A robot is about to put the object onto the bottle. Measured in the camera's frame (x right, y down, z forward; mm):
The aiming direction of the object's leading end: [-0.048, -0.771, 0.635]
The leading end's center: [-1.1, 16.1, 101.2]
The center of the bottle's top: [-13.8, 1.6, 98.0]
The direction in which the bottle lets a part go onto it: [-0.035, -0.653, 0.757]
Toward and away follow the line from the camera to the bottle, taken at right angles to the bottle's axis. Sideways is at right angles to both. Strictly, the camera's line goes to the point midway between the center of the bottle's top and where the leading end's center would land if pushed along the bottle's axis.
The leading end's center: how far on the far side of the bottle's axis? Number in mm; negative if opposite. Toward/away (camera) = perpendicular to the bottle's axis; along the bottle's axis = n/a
+12
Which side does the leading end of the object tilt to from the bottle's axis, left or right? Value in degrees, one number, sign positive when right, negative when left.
-1.4
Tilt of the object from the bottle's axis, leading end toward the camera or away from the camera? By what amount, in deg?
toward, 9.7 degrees
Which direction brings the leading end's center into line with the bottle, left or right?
left
